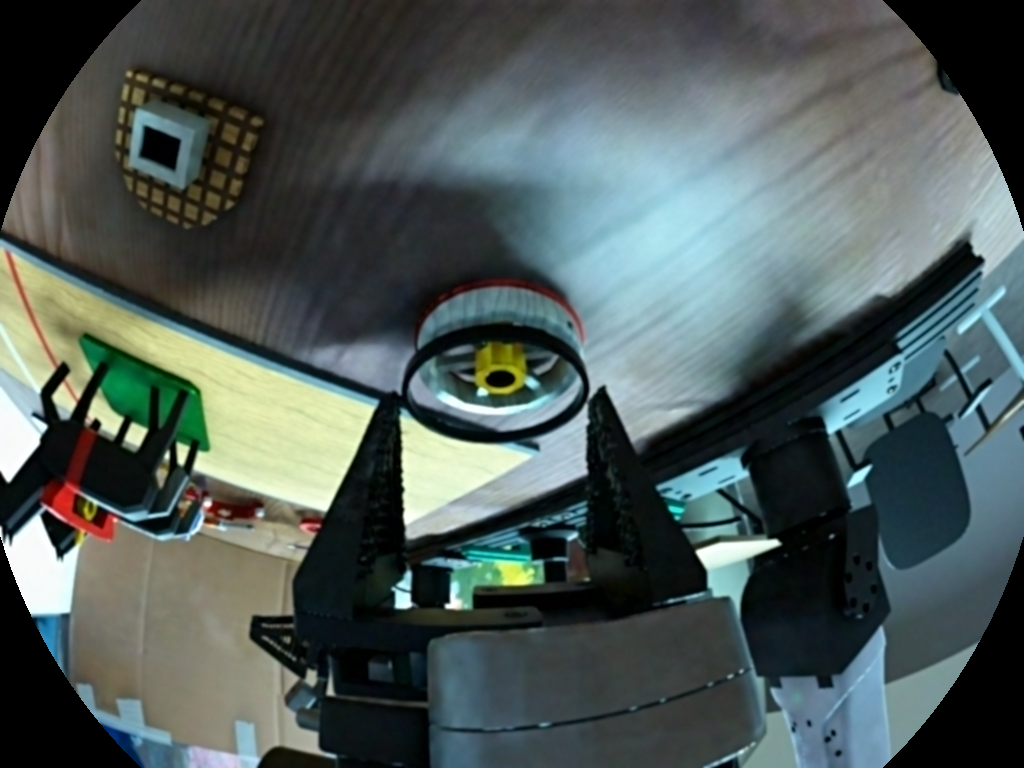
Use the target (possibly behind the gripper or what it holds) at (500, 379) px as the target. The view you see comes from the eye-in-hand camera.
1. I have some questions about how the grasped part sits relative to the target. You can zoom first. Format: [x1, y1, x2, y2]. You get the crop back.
[350, 260, 630, 540]
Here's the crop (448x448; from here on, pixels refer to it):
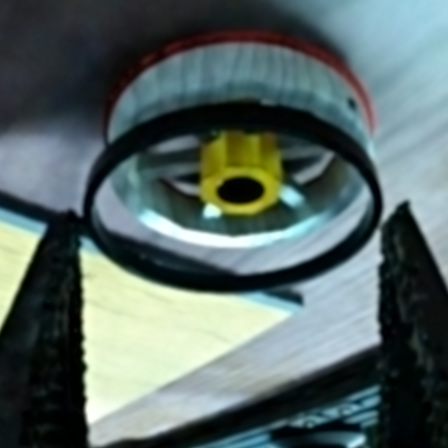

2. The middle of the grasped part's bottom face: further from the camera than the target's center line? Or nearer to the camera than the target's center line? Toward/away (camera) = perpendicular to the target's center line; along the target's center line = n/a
further

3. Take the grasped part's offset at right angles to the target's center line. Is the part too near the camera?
No

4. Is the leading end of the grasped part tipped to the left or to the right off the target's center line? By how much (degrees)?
1° left

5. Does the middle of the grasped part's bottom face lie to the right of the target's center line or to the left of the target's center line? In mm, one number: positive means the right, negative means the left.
-2

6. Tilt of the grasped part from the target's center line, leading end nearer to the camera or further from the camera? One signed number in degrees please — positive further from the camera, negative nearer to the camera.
0
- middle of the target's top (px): (241, 191)
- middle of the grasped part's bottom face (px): (232, 207)
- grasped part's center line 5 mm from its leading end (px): (233, 224)
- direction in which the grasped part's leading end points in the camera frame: [-0.05, -0.81, 0.59]
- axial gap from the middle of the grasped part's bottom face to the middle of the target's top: 2 mm
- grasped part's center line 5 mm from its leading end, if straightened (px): (233, 224)
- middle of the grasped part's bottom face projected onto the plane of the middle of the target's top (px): (232, 201)
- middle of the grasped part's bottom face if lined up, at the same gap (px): (241, 196)
